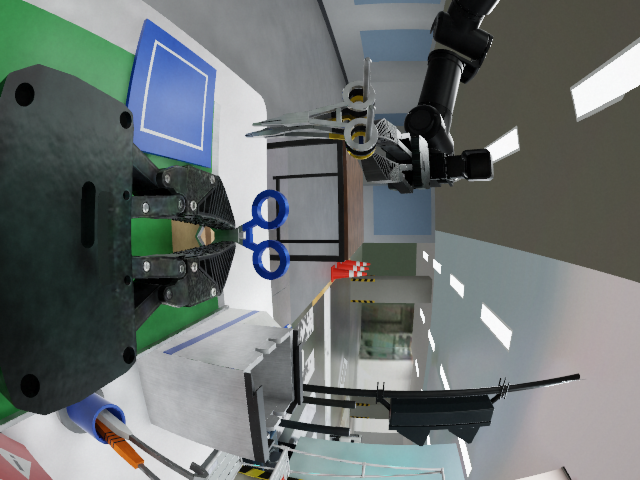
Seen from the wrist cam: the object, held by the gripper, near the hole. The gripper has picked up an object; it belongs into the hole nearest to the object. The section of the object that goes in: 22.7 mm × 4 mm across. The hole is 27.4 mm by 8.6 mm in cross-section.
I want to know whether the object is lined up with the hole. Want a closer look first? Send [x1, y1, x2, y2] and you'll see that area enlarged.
[150, 160, 300, 310]
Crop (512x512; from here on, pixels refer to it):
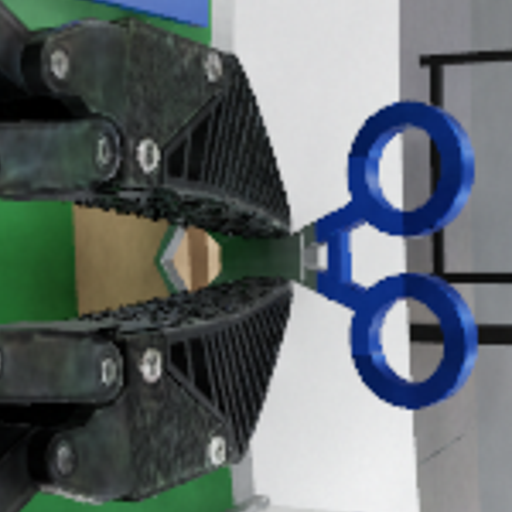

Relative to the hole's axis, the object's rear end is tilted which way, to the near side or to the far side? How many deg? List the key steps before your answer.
If it were straight, the object would be seen about 52° from end-on
It's seen about 46° from end-on
Its rear end leans 52 - 46 = 6° to the near side, so its leading end points to the far side
Answer: 6 degrees to the near side

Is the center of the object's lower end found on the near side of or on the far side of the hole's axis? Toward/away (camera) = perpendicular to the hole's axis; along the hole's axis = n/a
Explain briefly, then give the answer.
Leading end at x=159, y=260, hole at x=199, y=268
Gap along the axis ≈ 2.7 mm
Pushed straight in, it lands at x=150, y=260
Its miss has a component of 48.7 px to the near side
Scale that way ≈ 2.38 px/mm
Offset = 48.7 / 2.38 = 20.5 mm
Answer: Near side

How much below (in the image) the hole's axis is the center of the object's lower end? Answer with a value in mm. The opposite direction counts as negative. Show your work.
Leading end at x=159, y=260, hole at x=199, y=268
Gap along the axis ≈ 2.7 mm
Pushed straight in, it lands at x=150, y=260
Its miss has a component of 9.1 px toward the top of the picture
Scale that way ≈ 4.09 px/mm
Offset = 9.1 / 4.09 = 2.2 mm
Answer: -2.2
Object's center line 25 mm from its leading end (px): x=239, y=258
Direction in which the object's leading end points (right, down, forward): [-0.94, 0.01, 0.33]
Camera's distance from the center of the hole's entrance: 25.3 cm
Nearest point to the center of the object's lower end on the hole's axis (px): x=207, y=268
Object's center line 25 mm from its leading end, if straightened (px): x=246, y=258
